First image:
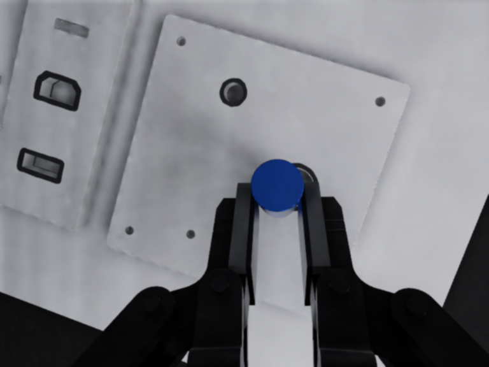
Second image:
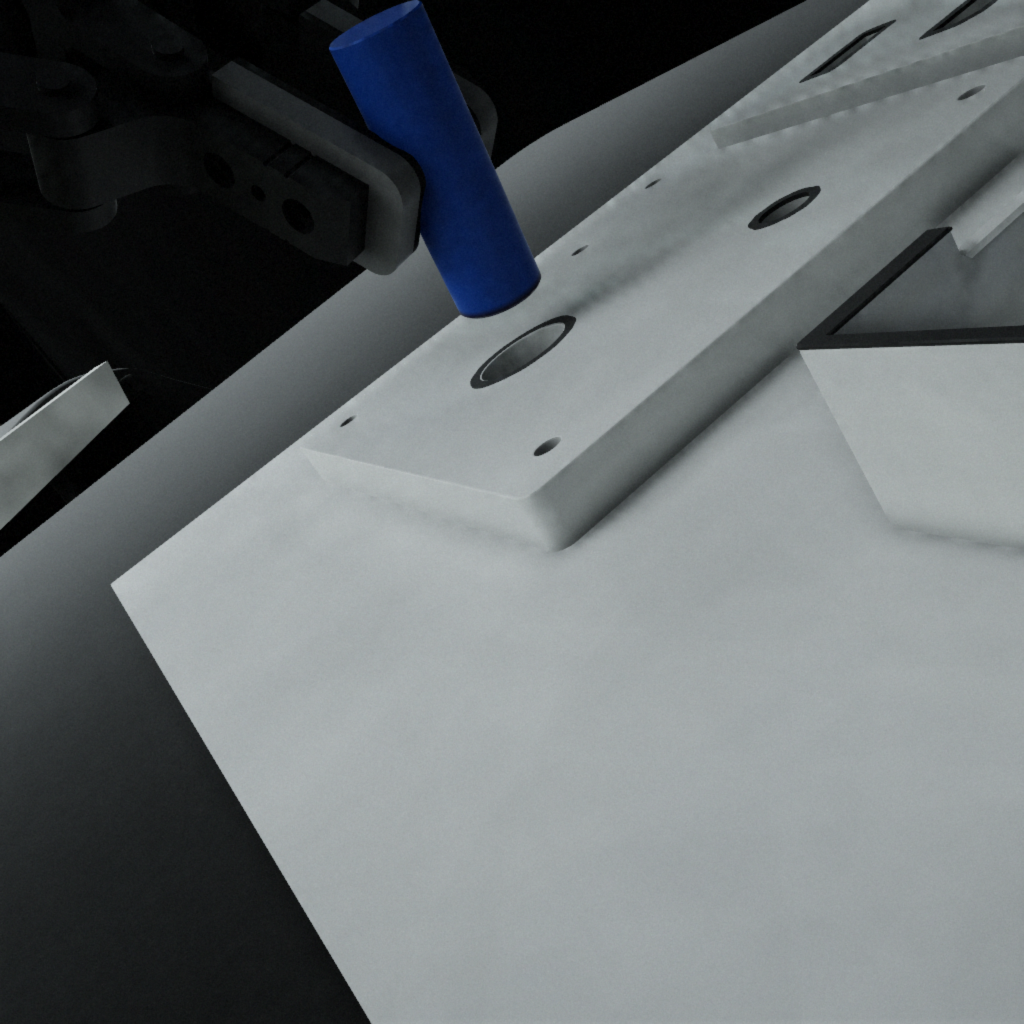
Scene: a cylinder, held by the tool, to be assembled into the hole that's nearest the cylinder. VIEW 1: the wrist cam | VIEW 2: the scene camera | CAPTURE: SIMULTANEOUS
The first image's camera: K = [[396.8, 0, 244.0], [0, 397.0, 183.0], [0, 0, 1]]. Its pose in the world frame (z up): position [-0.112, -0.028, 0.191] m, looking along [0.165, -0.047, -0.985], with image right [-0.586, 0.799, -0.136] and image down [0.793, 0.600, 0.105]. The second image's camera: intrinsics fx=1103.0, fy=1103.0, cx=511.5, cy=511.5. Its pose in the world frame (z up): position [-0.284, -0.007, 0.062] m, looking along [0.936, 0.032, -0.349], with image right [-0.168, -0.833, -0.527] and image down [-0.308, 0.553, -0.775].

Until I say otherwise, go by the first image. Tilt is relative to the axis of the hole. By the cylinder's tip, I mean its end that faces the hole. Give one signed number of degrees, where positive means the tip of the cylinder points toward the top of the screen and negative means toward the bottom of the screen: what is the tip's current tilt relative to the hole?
-13.1

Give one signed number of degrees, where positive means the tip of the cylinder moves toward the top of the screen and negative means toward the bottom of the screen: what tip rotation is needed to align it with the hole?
13.1

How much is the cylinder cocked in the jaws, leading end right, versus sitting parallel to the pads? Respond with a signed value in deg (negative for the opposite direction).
0.4

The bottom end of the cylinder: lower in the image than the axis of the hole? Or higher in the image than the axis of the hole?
Lower

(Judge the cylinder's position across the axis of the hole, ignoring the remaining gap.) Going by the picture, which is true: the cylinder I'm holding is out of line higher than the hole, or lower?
lower

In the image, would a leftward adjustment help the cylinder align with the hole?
No

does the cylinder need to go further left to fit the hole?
no

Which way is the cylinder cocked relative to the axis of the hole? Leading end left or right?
Left

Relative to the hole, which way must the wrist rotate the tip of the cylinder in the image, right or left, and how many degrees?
Right, 2.2 degrees
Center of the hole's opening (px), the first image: (294, 187)
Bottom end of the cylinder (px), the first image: (278, 199)
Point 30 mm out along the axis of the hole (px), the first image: (292, 196)
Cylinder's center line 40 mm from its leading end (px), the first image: (277, 188)
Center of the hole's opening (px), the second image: (521, 351)
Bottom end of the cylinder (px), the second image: (500, 294)
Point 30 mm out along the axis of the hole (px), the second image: (426, 201)
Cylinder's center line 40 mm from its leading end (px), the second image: (400, 79)
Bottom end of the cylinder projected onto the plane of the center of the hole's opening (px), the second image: (527, 336)
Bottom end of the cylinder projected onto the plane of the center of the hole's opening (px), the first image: (279, 196)

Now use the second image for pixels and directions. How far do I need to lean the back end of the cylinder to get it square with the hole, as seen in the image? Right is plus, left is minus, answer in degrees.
-6.7°

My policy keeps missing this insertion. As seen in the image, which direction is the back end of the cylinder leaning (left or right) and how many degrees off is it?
Right, 6.7 degrees
